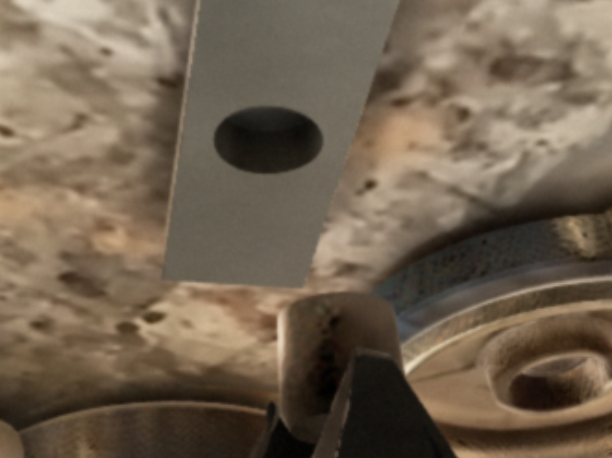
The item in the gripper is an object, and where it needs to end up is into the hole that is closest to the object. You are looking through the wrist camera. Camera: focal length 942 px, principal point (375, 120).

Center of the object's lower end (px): (336, 317)
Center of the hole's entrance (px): (268, 141)
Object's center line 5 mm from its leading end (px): (338, 350)
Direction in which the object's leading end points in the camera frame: [-0.09, -0.80, 0.60]
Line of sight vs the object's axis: 65 deg
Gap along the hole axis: 34.9 mm
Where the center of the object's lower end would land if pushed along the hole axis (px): (324, 139)
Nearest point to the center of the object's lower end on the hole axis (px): (271, 321)
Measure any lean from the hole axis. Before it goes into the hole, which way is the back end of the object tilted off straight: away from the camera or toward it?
The back end is tilted 6° away from the camera.
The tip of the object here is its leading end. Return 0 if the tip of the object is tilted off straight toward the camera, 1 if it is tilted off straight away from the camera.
0
